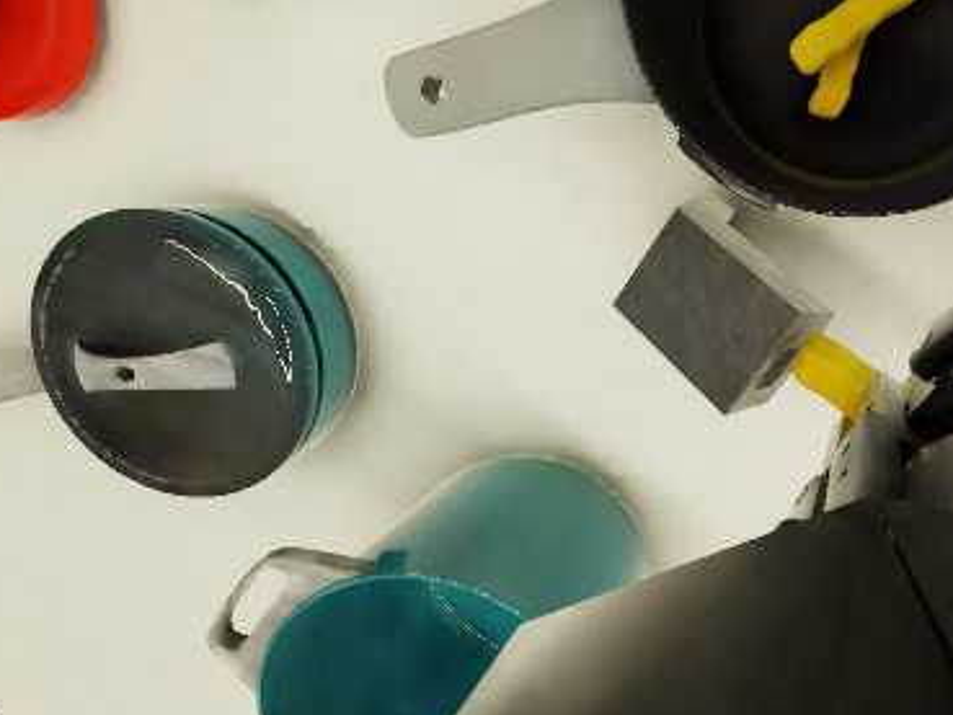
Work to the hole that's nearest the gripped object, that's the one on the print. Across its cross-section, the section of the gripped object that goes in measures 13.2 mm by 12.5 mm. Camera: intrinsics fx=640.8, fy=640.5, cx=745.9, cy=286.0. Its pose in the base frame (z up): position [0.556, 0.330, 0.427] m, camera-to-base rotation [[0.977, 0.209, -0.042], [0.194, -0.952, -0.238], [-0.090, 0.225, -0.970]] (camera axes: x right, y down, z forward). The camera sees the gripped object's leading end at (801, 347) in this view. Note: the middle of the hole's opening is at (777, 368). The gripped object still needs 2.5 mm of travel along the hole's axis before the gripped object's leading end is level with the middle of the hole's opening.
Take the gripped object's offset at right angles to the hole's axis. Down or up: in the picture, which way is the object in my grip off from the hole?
up
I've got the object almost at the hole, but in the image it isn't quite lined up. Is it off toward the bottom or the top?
top
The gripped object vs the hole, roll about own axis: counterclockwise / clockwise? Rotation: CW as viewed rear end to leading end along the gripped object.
counterclockwise
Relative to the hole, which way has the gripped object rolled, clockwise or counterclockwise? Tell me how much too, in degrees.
counterclockwise, 24°
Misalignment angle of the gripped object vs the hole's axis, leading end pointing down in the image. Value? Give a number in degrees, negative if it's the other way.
3
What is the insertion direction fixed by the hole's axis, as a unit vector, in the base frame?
[-0.83, 0.36, -0.42]
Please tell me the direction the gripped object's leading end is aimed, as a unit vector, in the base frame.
[-0.88, 0.35, -0.32]
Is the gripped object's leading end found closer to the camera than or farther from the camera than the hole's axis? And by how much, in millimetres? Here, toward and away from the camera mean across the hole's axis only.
Unclear from this view: probably between 13.0 mm closer and 0.0 mm. A closer look or another angle would help.
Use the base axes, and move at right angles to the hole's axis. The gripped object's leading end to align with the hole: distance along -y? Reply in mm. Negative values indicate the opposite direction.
9.4
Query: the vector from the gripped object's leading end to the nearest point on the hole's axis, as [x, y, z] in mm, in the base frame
[-2.9, -9.4, -2.3]
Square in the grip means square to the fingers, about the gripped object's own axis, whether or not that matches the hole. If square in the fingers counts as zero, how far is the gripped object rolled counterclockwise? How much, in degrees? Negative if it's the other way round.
24
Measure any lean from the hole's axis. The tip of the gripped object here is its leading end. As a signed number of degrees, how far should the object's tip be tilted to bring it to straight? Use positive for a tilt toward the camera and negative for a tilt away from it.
-6°
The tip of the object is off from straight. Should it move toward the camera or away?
away
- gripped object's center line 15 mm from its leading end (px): (845, 382)
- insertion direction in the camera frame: [-0.70, -0.61, 0.36]
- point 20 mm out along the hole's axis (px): (831, 416)
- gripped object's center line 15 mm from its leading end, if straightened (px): (843, 384)
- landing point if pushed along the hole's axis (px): (794, 341)
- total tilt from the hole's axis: 6°
